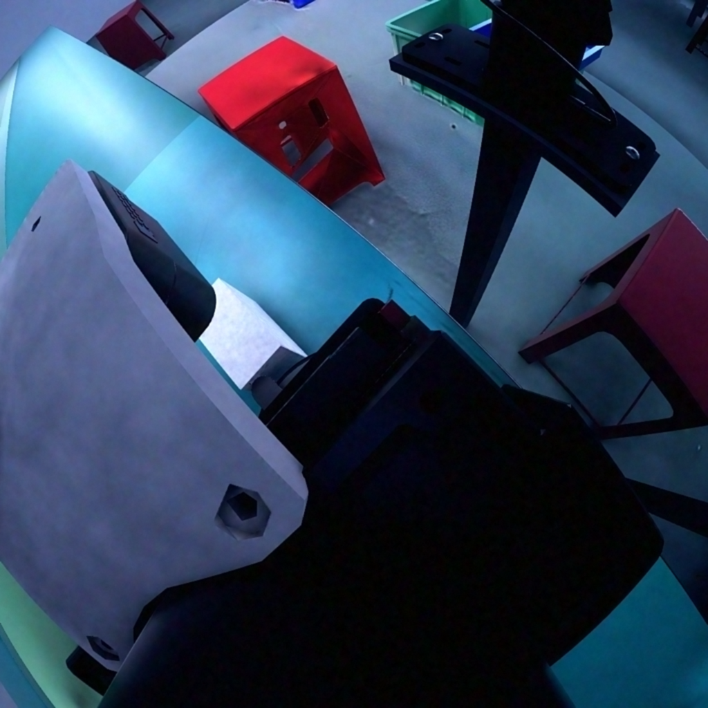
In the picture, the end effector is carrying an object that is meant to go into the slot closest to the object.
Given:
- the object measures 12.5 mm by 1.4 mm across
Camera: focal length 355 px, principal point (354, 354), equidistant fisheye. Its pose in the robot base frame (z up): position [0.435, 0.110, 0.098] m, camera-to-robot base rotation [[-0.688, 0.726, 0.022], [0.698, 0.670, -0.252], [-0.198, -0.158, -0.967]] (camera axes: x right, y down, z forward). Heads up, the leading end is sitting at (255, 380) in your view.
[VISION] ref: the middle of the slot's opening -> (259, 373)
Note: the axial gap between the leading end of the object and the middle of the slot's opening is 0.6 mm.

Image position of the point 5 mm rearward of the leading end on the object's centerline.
(262, 387)

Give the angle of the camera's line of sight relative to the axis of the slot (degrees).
67

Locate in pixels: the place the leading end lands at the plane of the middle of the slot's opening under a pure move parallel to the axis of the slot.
(255, 379)

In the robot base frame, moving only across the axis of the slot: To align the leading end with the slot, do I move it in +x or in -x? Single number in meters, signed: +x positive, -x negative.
-0.003

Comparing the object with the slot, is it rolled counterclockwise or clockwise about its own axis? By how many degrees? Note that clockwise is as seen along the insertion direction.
3° clockwise

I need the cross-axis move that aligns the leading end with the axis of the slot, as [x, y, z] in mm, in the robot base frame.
[-3.4, 0.0, 0.2]

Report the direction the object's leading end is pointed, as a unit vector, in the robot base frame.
[0.02, -1.00, -0.08]

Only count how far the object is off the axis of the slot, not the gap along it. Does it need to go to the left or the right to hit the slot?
right

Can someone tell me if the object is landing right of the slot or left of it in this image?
It's landing left of it.

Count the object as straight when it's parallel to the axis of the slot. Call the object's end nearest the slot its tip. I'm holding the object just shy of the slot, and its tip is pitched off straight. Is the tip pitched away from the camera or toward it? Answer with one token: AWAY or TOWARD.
AWAY

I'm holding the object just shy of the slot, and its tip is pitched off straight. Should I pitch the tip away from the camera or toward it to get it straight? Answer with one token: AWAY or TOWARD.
TOWARD
